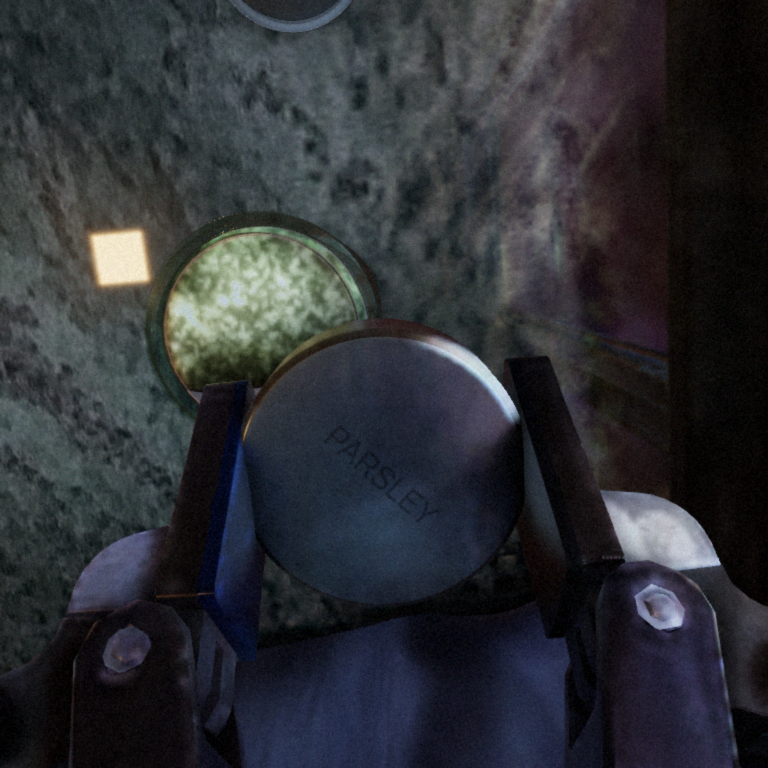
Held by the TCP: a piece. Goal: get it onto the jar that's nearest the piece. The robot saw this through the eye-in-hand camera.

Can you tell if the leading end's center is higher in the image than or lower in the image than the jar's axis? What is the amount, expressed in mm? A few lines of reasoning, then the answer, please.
Leading end at (381, 448), jar at (257, 336)
Gap along the axis ≈ 6.2 mm
Pushed straight on, it lands at (381, 438)
Its miss has a component of 102.2 px down in the image
Scale that way ≈ 5.54 px/mm
Offset = 102.2 / 5.54 = 18.4 mm
Answer: Lower, 18.4 mm

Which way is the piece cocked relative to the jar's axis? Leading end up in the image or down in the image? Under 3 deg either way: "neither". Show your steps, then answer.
Leading end at (381, 448)
10 mm back along its center line: (382, 469)
If it were straight, that would be at (382, 467)
The difference has a component of 1.5 px down in the image
At about 6.21 px/mm, that's 1.5 / 6.21 = 0.2 mm
Its rear end leans asin(0.2 / 10) = 1° that way, so its leading end points up in the image
Answer: neither

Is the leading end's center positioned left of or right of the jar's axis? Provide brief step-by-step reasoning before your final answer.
Leading end at (381, 448), jar at (257, 336)
Gap along the axis ≈ 6.2 mm
Pushed straight on, it lands at (381, 438)
Its miss has a component of 122.6 px right
Scale that way ≈ 5.65 px/mm
Offset = 122.6 / 5.65 = 21.7 mm
Answer: Right
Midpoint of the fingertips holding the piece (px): (378, 400)
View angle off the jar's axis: 13 deg
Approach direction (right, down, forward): [-0.01, -0.19, 0.98]
